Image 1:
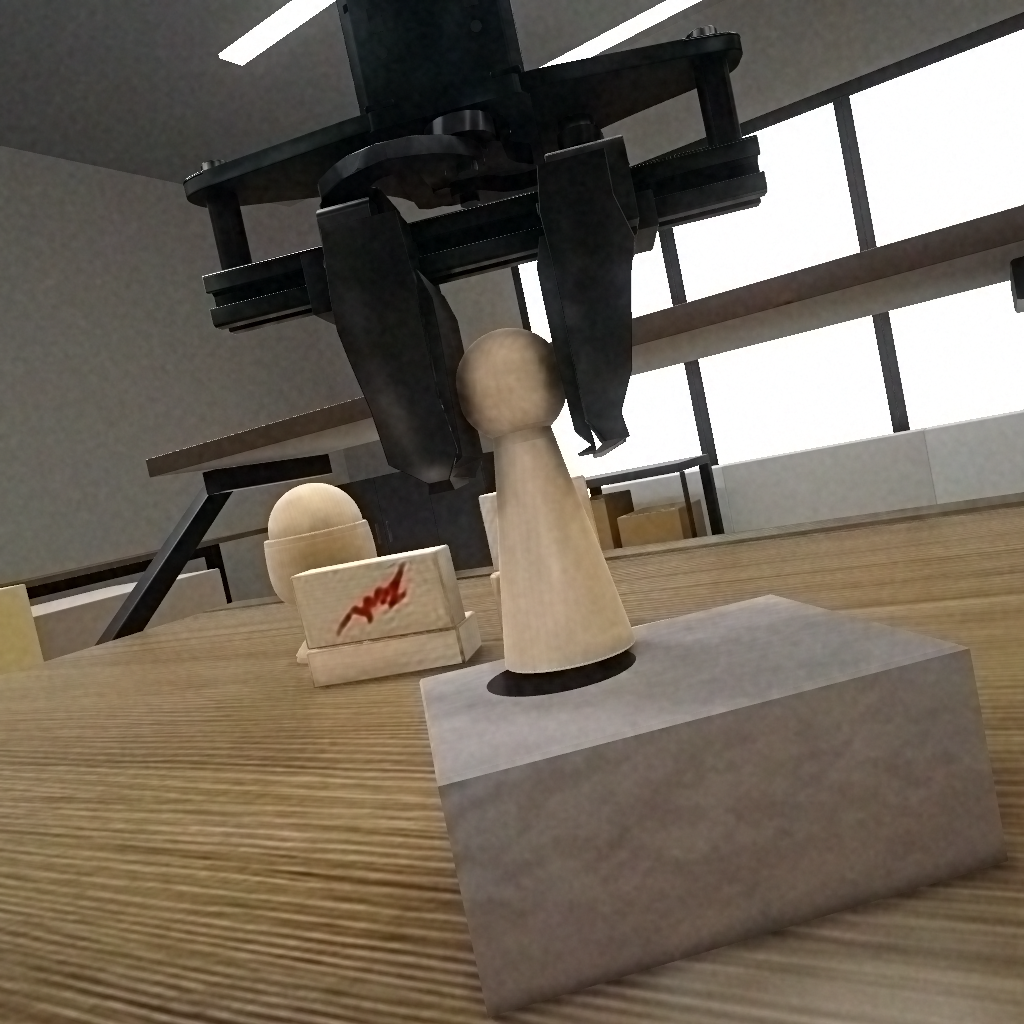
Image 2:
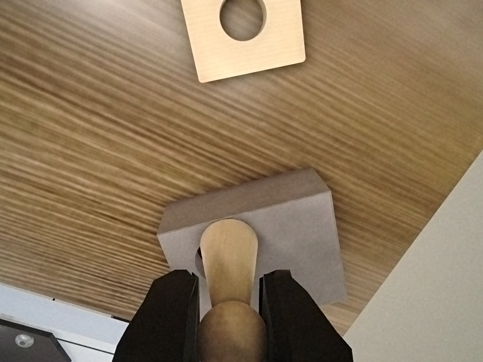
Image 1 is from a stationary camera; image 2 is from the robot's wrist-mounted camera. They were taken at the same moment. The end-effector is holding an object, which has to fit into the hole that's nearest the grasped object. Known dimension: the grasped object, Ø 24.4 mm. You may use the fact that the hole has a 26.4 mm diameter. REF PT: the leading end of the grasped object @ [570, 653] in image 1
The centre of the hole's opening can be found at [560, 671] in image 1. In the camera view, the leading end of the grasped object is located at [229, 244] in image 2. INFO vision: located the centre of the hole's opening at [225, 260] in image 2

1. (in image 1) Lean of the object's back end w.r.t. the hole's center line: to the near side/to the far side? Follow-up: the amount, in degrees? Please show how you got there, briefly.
If it were straight, the object would be seen about 77° from end-on
It's seen about 78° from end-on
Its back end leans 78 - 77 = 1° to the far side, so its leading end points to the near side
Final answer: Far side, 1 degree
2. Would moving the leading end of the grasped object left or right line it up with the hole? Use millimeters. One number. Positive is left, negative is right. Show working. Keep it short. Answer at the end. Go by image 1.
Leading end at [570, 653], hole at [560, 671]
Gap along the axis ≈ 0.8 mm
Pushed straight in, it lands at [571, 657]
Its miss has a component of 13.0 px right
Scale that way ≈ 5.6 px/mm
Offset = 13.0 / 5.6 = 2.3 mm
Final answer: 2.3
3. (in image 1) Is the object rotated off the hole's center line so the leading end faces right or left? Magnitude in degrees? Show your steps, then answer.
Leading end at [570, 653]
50 mm back along its center line: [511, 386]
If it were straight, that would be at [514, 384]
The difference has a component of 3.4 px left
At about 5.53 px/mm, that's 3.4 / 5.53 = 0.6 mm
Its back end leans asin(0.6 / 50) = 1° that way, so its leading end points right
Final answer: Right, 1 degree
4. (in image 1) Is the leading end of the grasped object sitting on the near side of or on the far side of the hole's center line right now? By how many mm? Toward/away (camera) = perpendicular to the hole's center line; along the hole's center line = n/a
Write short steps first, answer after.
Image 1: leading end at [570, 653], hole at [560, 671]
Image 2: leading end at [229, 244], hole at [225, 260]
Let g be the gap along the axis, d the offset away from image 1's camera, and s the offset to the right in image 1
s ≈ 2.3 mm
In image 1 it looks 2.8 mm out along the axis: 0.97 g + 0.24 d = 2.8
In image 2 it looks -6.6 mm out along the axis: 0.58 g - 0.81 d - 0.06 s = -6.6
Solving: g = 0.8 mm, d = 8.5 mm
Final answer: Far side, 8.5 mm
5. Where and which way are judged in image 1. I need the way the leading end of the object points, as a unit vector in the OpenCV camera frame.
[0.22, 0.98, 0.04]
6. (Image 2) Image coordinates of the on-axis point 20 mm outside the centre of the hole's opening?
[226, 291]
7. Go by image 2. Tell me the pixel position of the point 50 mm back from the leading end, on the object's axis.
[232, 339]
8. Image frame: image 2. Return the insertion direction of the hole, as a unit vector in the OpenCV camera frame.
[-0.07, -0.37, 0.93]
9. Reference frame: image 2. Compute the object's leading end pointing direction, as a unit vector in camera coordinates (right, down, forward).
[-0.05, -0.36, 0.93]
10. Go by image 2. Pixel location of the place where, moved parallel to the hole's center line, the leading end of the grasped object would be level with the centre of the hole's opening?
[229, 243]
